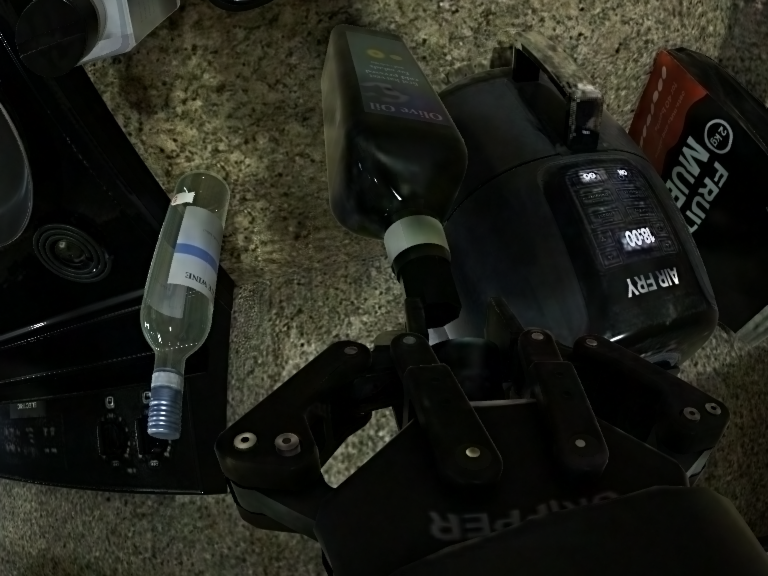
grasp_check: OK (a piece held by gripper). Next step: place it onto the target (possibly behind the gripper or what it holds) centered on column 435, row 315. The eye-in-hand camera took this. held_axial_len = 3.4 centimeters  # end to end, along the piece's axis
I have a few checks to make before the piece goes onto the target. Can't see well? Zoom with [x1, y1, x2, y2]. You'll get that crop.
[340, 250, 520, 430]
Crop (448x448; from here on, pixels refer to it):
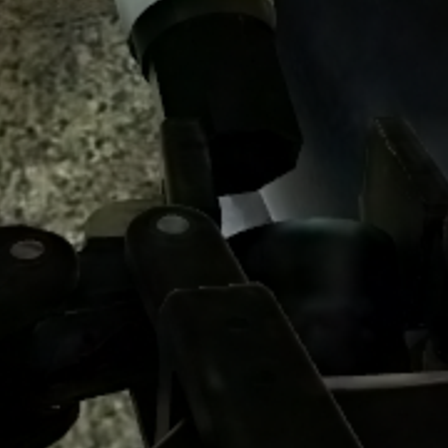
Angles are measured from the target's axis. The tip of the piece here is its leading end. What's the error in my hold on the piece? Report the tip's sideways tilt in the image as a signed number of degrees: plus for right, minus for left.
9°
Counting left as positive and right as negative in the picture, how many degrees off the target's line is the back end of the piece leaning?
9°
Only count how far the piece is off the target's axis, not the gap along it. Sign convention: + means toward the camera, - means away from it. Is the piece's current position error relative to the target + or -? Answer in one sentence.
The error is +.
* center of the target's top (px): (237, 163)
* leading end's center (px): (299, 259)
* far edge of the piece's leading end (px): (306, 293)
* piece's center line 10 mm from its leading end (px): (304, 318)
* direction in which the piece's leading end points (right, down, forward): [0.01, -0.84, 0.55]
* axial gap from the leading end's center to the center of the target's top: 27 mm
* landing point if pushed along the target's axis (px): (261, 119)
